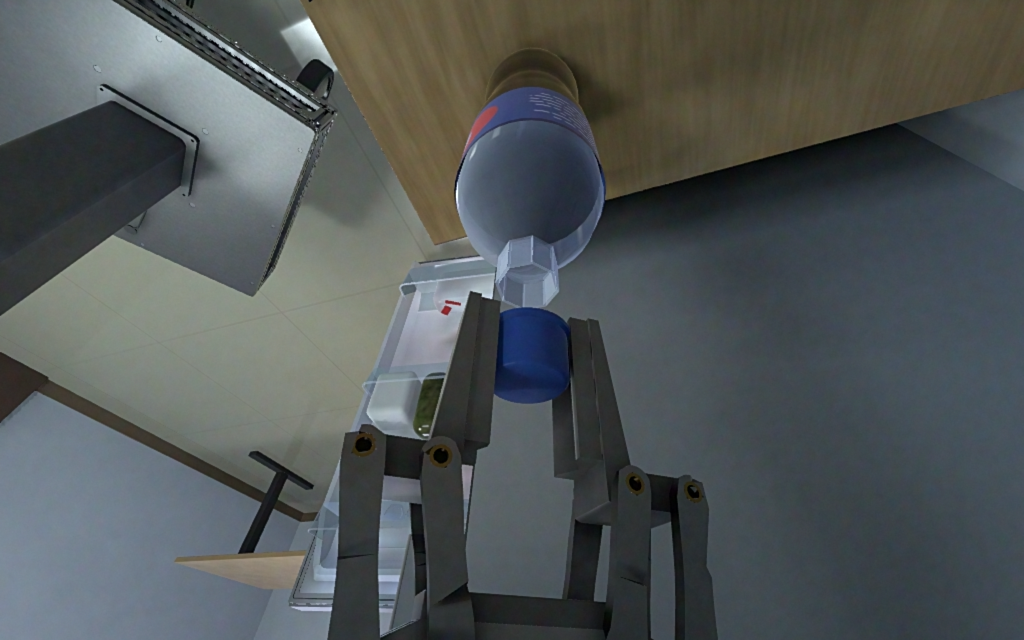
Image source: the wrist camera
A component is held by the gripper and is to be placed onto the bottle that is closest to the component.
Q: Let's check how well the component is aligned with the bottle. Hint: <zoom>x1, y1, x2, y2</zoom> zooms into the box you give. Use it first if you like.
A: <zoom>410, 190, 610, 390</zoom>
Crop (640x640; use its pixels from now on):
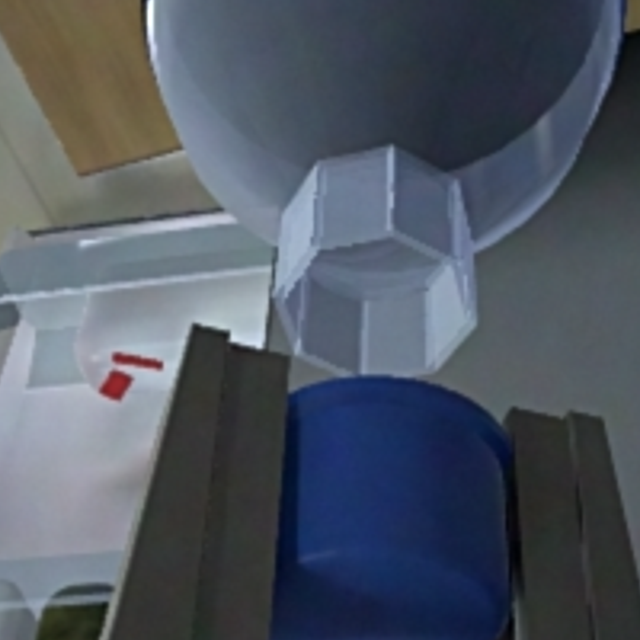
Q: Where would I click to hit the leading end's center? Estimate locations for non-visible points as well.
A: (375, 464)
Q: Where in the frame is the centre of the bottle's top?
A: (376, 311)
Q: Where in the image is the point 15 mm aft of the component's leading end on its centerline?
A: (373, 568)
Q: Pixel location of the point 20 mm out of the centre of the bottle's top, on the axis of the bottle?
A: (373, 416)
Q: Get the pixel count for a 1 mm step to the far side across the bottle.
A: 5.6
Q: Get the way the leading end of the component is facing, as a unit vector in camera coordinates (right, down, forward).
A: [0.04, -0.78, 0.63]
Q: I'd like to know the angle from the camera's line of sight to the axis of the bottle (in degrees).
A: 40.3°
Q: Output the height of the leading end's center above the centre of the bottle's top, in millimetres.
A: 24.6 mm
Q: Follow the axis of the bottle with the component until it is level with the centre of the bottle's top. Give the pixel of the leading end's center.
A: (378, 333)
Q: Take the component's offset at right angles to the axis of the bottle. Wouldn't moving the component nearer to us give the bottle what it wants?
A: Yes
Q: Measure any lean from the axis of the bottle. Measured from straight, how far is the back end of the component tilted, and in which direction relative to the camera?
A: 5.8°, away from the camera
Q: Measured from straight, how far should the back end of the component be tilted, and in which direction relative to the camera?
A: 5.8°, toward the camera
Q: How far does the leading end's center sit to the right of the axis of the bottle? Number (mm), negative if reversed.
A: 0.3
